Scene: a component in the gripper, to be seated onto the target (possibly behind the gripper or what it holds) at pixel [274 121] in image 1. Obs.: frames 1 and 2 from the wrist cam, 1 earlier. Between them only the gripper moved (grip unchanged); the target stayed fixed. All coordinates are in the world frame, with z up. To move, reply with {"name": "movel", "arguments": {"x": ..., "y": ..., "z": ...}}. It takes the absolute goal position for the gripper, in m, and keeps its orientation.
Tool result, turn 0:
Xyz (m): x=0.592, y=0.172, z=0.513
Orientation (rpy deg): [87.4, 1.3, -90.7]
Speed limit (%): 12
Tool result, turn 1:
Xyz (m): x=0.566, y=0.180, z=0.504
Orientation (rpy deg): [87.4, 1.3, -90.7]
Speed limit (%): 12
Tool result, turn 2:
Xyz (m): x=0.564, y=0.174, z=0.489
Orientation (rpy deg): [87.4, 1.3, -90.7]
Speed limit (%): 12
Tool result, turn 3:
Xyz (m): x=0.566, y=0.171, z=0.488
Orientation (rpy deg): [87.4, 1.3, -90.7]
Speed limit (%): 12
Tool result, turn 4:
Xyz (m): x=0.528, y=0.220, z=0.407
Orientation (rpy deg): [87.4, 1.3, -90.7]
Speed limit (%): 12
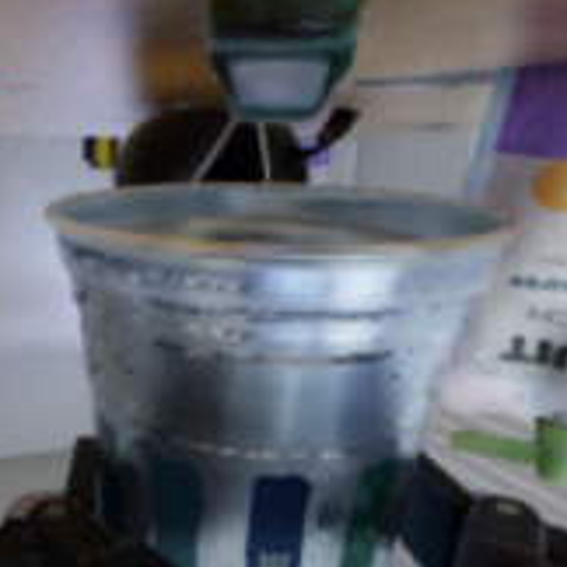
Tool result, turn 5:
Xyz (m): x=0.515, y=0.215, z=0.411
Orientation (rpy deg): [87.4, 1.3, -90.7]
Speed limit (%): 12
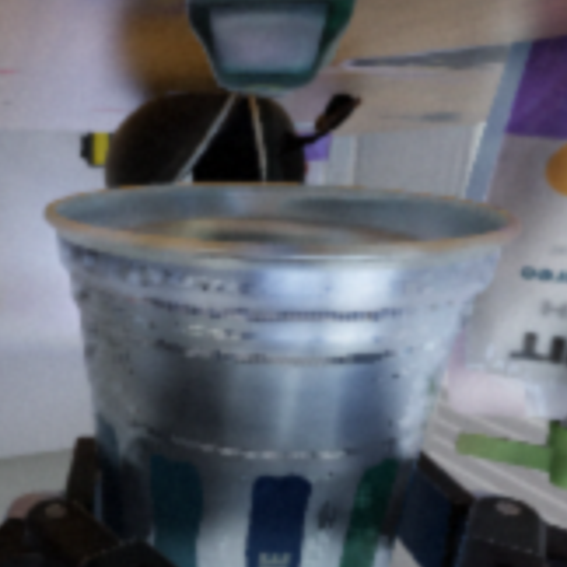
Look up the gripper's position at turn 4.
x=0.528, y=0.220, z=0.407

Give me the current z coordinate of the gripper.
0.411 m

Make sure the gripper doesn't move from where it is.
{"name": "movel", "arguments": {"x": 0.515, "y": 0.215, "z": 0.411}}
